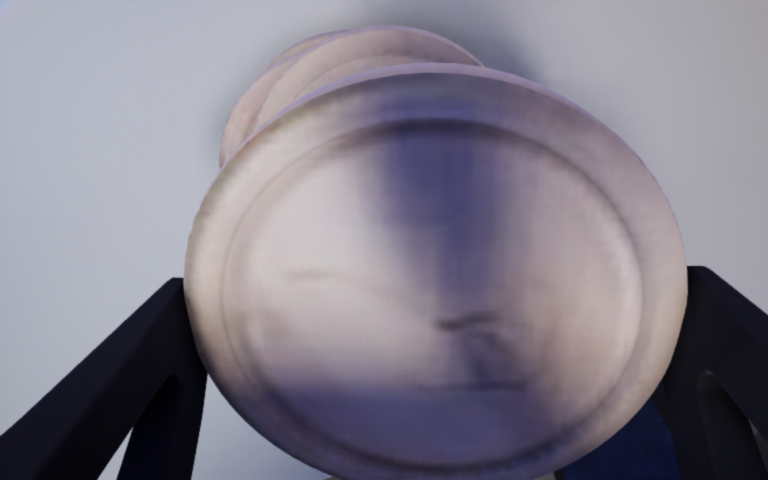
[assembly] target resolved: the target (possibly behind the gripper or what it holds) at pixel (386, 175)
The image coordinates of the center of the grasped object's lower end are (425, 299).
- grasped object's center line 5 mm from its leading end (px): (425, 316)
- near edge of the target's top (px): (376, 28)
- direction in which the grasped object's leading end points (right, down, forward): [0.07, -0.44, 0.90]
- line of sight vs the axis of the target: 22°
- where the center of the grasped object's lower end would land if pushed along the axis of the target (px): (410, 163)

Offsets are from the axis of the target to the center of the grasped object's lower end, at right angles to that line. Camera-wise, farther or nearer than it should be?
Nearer

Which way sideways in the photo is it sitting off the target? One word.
right

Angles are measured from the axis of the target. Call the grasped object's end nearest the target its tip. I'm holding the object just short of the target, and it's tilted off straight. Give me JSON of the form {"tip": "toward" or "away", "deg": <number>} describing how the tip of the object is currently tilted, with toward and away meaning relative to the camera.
{"tip": "away", "deg": 4}

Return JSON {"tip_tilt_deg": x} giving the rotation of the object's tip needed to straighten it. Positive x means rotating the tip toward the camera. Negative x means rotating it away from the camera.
{"tip_tilt_deg": 4}

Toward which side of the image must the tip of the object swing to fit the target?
Left
